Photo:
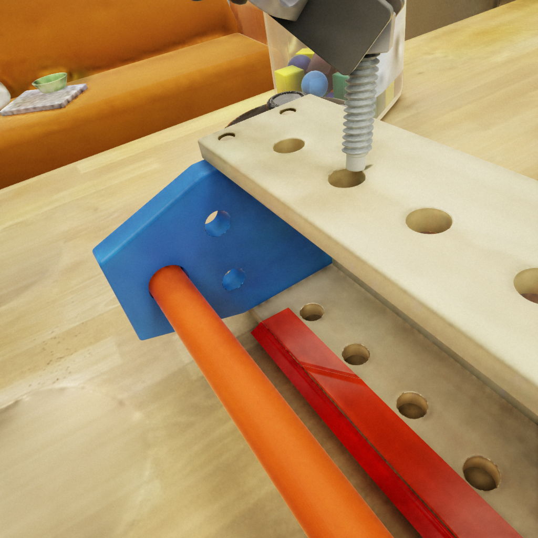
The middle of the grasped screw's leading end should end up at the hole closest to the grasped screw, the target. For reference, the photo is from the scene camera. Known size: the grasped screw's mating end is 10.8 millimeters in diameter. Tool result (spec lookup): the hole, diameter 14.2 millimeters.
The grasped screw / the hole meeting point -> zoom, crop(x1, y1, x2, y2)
crop(270, 70, 450, 250)
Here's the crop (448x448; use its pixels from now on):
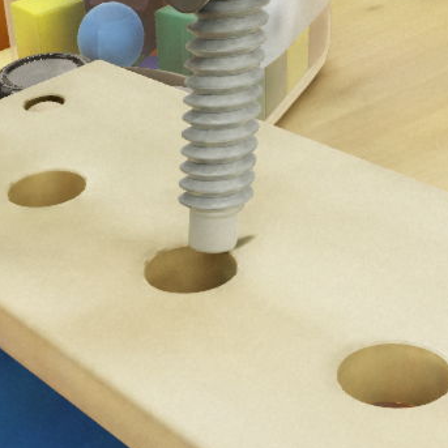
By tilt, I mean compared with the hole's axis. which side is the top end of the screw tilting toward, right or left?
right
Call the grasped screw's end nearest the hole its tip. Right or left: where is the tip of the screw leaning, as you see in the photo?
left
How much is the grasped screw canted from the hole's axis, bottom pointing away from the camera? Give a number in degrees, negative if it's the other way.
-8
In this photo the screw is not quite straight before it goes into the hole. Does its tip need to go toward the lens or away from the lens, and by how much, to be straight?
Away from the lens, 8°
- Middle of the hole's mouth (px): (190, 267)
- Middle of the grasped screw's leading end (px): (211, 245)
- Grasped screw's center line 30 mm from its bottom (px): (226, 38)
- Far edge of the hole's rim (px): (189, 244)
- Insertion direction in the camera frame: [0.16, 0.74, 0.65]
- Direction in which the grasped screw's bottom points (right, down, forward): [0.04, 0.82, 0.56]
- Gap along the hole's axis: 0.0034 m
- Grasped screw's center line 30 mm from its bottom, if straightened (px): (204, 48)
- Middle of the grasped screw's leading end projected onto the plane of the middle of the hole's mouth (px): (212, 265)
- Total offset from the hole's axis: 0.0034 m
